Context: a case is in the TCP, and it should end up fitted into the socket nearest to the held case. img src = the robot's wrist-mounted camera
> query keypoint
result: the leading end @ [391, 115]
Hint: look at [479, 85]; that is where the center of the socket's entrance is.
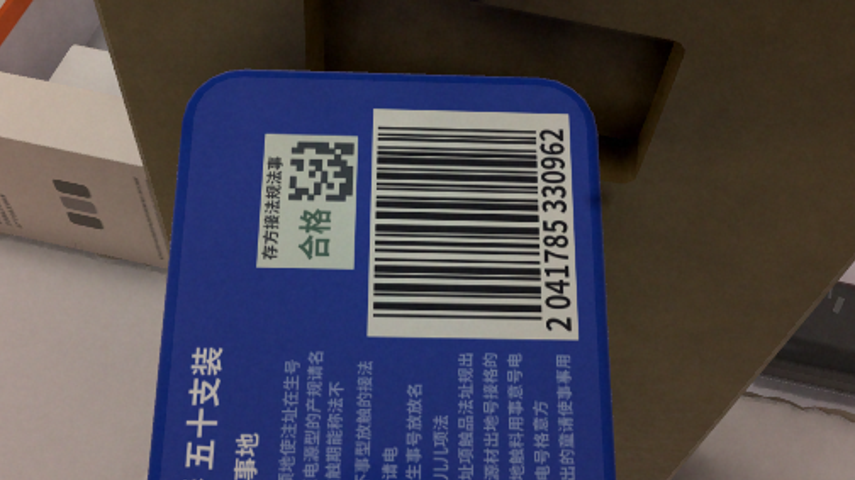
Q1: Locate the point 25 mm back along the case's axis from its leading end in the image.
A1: [388, 274]
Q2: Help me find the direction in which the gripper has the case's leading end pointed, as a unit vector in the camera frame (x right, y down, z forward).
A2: [0.01, -0.96, 0.29]
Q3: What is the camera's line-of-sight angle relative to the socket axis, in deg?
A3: 44
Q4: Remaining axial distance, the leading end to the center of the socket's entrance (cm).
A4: 1.03 cm
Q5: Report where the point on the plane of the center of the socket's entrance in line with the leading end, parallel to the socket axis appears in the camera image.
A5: [406, 69]
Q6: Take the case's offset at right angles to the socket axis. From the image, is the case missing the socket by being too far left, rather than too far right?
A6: Yes
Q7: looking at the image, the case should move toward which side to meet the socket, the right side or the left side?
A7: the right side
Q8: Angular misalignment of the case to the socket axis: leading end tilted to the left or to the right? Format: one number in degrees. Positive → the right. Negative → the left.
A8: -14
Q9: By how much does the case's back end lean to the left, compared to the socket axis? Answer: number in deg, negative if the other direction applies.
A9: -14
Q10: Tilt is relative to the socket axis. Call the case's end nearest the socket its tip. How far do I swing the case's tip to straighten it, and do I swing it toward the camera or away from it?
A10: 17°, away from the camera
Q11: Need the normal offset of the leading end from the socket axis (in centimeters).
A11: 1.18
